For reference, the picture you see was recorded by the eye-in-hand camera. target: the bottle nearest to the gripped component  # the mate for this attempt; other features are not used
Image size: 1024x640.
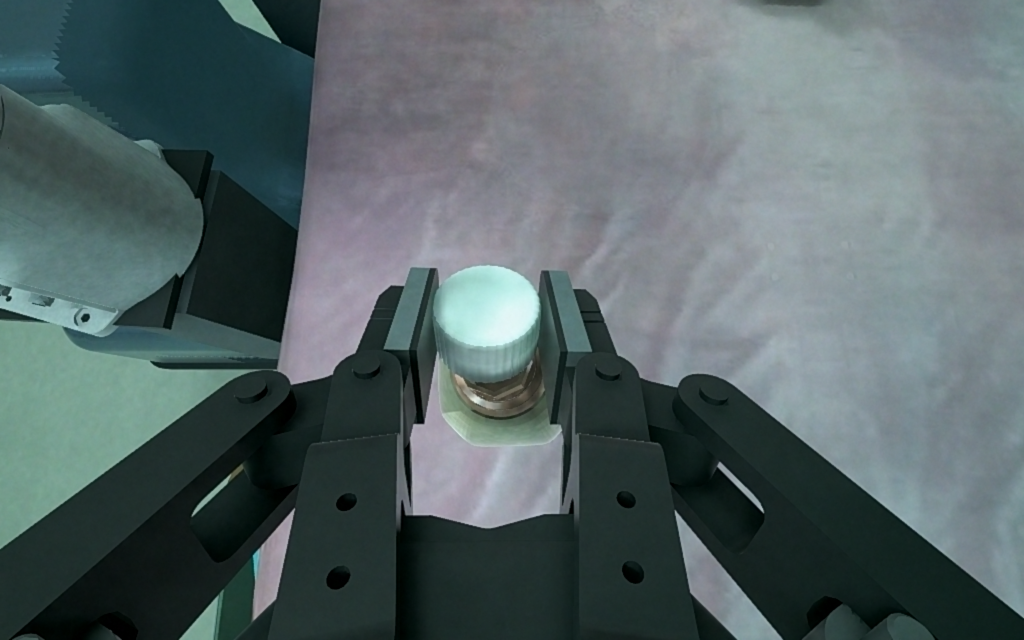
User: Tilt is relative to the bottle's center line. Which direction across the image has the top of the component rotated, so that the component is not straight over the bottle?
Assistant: Right
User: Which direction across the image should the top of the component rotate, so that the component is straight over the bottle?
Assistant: Left
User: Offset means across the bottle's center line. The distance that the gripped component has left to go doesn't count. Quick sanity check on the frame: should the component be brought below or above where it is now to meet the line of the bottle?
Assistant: Below
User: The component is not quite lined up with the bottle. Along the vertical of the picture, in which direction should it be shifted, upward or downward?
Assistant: Downward
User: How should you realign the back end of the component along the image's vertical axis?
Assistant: Tilt it down
